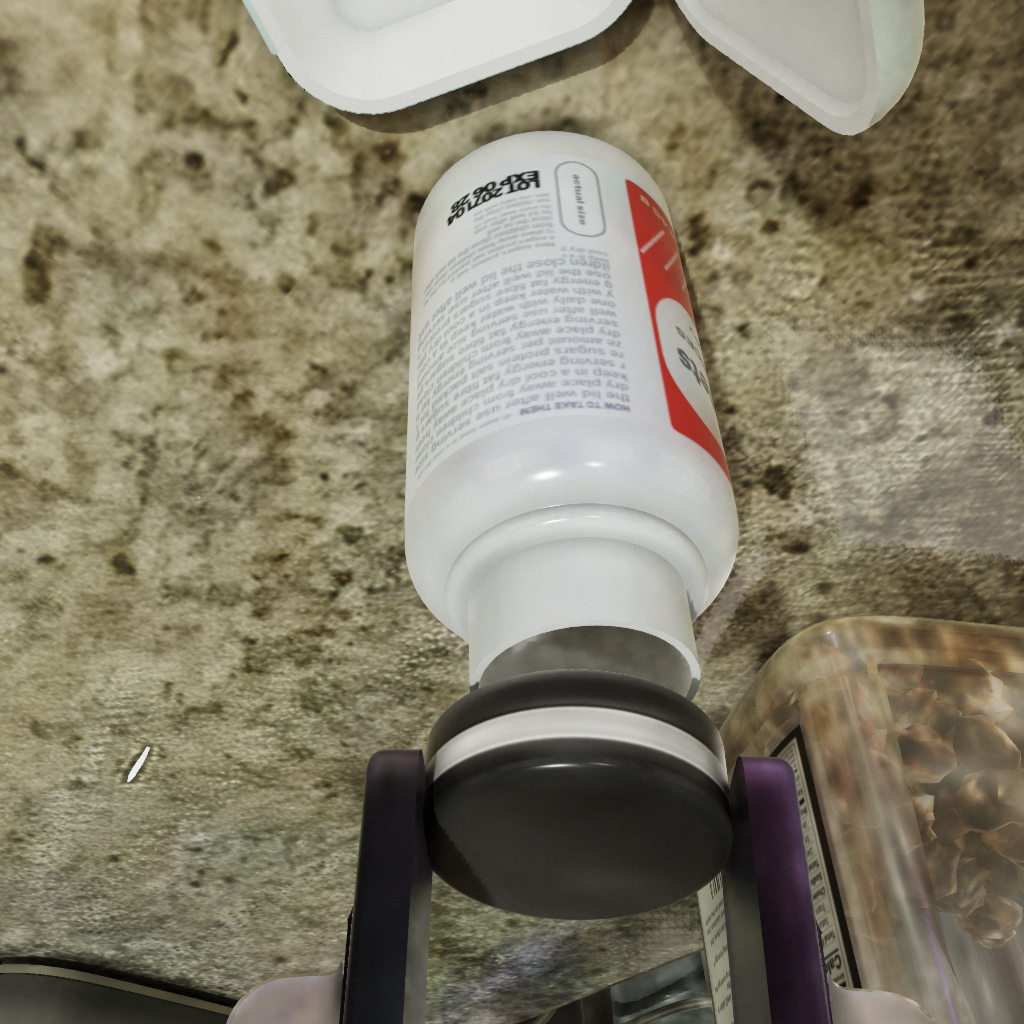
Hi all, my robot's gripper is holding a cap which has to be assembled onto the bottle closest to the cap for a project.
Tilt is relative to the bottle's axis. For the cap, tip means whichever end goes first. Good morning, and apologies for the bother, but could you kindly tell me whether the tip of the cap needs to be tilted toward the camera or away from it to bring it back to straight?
Toward
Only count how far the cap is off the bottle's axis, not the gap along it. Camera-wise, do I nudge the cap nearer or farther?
nearer
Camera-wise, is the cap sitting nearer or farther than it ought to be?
farther
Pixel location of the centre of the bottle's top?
[584, 688]
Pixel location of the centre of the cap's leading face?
[573, 756]
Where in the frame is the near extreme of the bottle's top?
[579, 620]
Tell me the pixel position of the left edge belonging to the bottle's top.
[468, 697]
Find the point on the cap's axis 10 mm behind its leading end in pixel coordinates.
[574, 823]
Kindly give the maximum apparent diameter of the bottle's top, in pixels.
231 px
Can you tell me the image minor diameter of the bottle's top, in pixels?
124 px
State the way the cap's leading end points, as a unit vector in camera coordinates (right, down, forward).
[0.03, -0.71, 0.70]
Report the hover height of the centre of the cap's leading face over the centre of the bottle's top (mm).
8.1 mm
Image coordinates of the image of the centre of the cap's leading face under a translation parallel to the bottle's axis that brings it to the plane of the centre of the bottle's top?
[569, 704]
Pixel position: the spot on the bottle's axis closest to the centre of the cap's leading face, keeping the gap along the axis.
[589, 740]
